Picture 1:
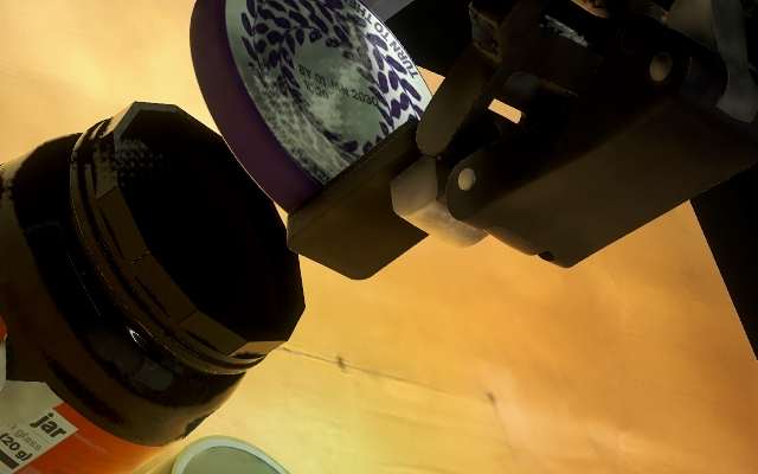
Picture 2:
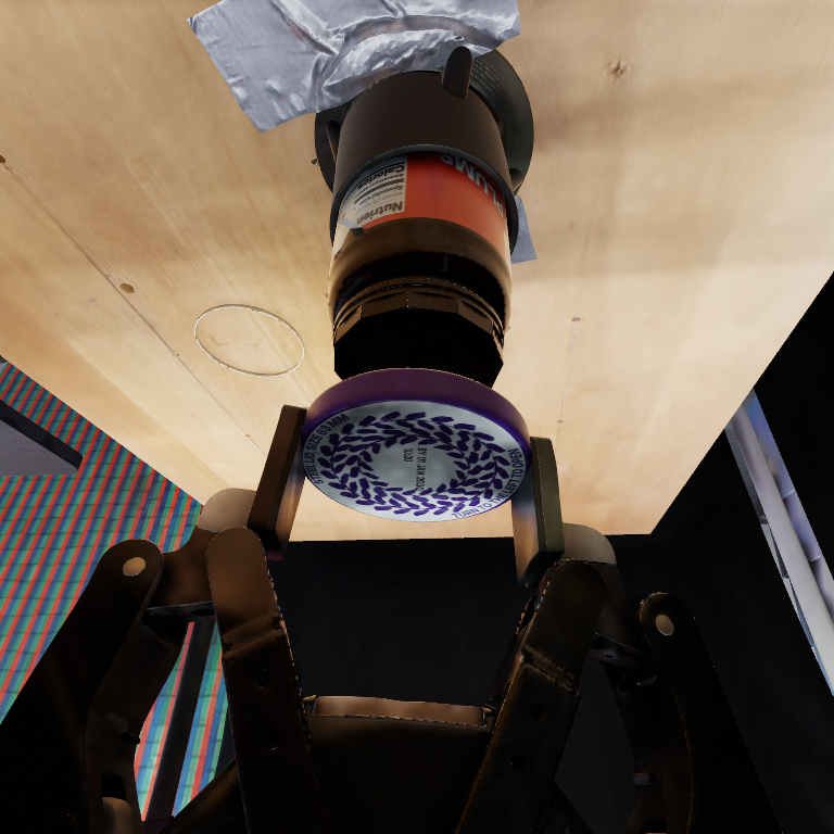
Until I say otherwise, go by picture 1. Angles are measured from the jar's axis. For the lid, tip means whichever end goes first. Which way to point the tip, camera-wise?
Toward the camera.

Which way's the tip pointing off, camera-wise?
Away from the camera.

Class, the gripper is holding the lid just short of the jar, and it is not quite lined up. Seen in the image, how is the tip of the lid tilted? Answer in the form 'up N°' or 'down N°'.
down 2.1°

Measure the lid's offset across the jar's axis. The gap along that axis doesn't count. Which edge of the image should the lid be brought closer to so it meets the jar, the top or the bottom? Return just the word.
bottom

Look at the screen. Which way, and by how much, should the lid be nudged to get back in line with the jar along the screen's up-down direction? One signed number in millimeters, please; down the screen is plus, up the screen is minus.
+6.7 mm

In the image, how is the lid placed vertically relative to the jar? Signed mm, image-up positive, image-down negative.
+6.7 mm

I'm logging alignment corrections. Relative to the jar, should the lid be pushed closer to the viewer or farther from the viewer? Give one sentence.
It should be pushed farther from the viewer.
